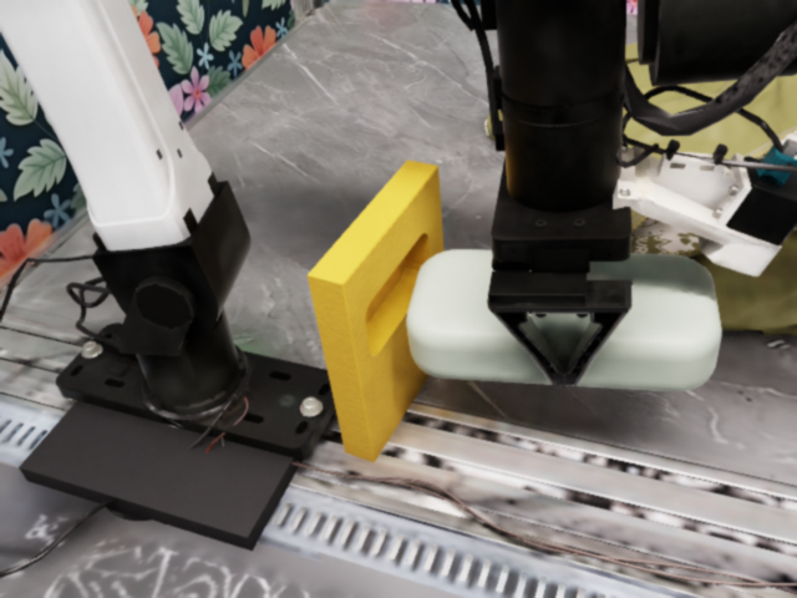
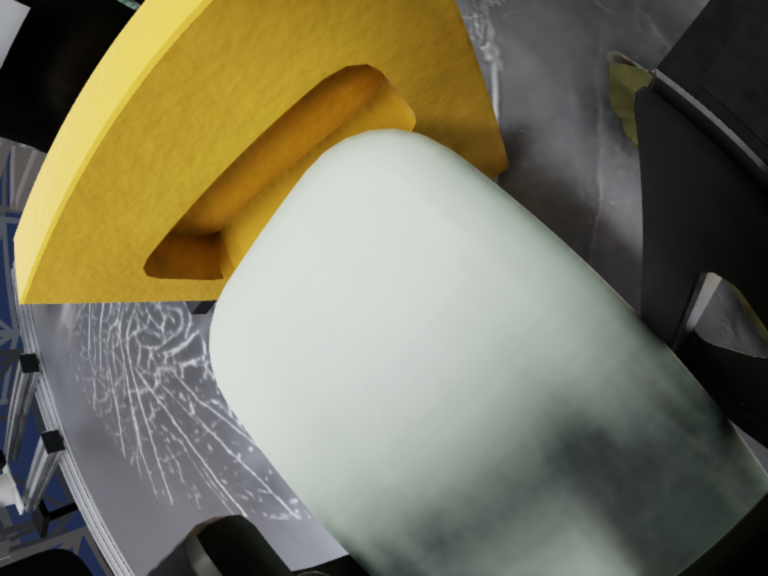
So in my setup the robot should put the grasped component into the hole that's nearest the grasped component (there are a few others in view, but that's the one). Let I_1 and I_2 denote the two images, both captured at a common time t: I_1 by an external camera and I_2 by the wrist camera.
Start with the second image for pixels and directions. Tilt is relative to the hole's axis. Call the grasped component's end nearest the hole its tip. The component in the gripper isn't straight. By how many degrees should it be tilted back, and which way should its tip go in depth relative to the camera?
9°, tip toward the camera
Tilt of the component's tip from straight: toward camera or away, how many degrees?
Away, 9°
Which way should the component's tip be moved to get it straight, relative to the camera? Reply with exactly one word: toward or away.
toward
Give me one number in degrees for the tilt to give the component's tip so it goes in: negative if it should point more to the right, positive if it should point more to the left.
-13°
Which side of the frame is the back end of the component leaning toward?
Right
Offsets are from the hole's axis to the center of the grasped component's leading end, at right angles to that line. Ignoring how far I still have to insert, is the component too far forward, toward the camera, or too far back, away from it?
It's too far back.
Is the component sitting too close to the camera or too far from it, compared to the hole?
Too far
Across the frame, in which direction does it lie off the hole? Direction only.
right
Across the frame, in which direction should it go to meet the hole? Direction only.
left
